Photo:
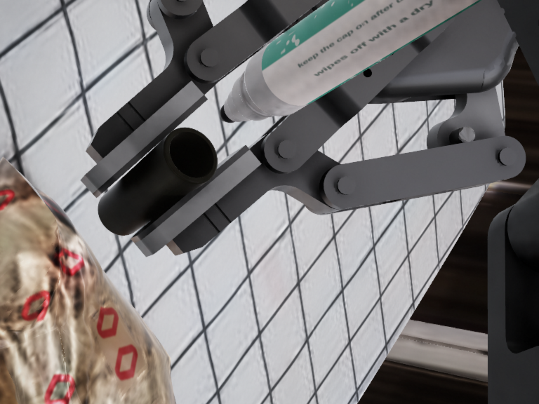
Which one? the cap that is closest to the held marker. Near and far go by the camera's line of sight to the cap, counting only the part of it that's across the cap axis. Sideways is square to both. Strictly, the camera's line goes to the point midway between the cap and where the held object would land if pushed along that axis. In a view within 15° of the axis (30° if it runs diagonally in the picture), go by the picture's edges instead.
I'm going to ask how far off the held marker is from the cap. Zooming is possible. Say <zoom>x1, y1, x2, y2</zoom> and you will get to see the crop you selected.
<zoom>60, 30, 300, 270</zoom>
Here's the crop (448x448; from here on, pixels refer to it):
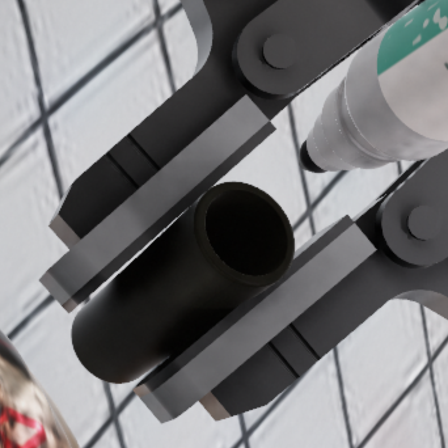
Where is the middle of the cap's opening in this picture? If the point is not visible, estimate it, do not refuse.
[246, 232]
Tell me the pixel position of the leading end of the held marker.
[303, 164]
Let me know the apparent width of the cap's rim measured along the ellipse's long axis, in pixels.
94 px
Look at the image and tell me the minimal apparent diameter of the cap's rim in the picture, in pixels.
73 px
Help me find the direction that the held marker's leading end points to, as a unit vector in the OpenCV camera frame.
[-0.45, 0.23, 0.86]
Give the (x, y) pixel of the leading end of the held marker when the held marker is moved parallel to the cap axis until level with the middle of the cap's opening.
[205, 245]
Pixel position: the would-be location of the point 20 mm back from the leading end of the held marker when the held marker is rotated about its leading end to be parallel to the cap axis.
[383, 97]
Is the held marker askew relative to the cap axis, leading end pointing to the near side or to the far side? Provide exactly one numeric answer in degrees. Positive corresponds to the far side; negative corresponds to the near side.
10
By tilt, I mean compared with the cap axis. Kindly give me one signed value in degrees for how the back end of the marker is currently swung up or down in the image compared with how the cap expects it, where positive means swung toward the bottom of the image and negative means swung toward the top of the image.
+3°
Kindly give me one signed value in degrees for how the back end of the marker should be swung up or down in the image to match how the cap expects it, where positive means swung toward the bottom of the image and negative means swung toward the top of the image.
-3°
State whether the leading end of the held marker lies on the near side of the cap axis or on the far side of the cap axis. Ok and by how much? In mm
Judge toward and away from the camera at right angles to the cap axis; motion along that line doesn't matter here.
near side, 7.0 mm
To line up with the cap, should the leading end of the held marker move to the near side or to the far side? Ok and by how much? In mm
far side, 7.0 mm
